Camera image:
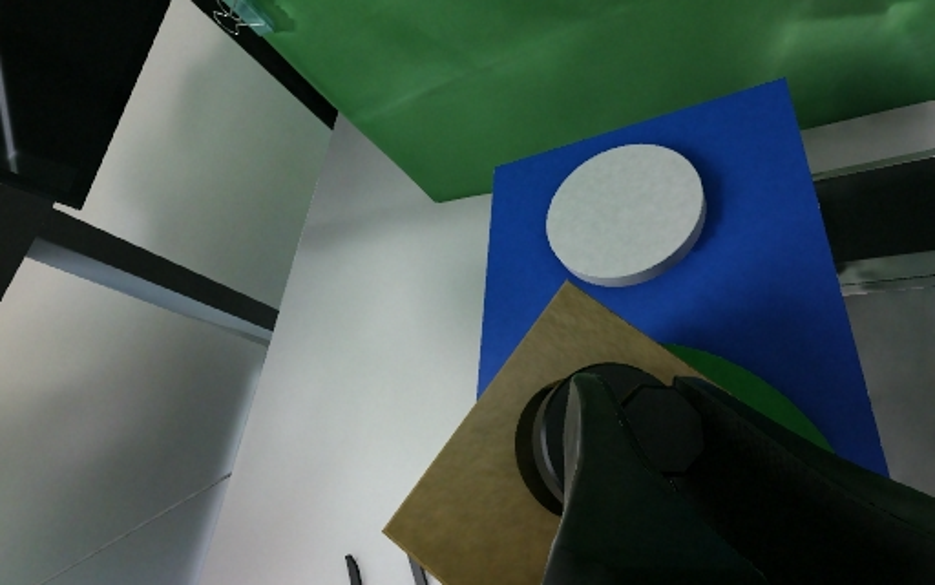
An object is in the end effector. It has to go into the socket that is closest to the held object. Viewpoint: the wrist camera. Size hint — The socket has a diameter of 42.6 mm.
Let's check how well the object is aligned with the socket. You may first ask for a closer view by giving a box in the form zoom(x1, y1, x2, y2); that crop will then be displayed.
zoom(410, 285, 710, 585)
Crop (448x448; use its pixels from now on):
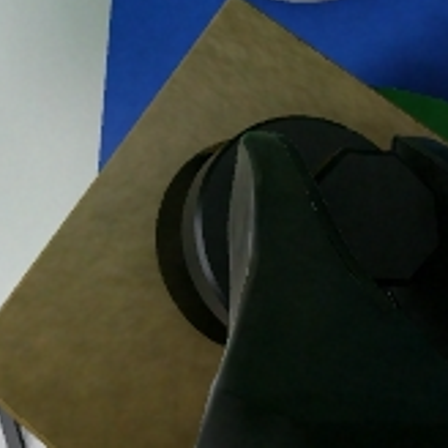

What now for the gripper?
Move the object 4.2 mm toward the camera. Then slide it straight in.

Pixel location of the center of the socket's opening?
[259, 241]

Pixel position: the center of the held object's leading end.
[285, 236]

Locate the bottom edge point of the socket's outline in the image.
[281, 356]

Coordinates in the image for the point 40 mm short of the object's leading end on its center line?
[368, 216]

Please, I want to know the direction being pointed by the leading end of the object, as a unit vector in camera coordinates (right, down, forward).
[-0.04, 0.37, 0.93]

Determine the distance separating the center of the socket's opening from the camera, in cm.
15.7 cm

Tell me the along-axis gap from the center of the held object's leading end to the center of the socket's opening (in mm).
4.2 mm

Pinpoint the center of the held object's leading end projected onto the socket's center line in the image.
[265, 241]

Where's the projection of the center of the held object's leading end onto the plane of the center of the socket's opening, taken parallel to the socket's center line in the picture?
[278, 237]
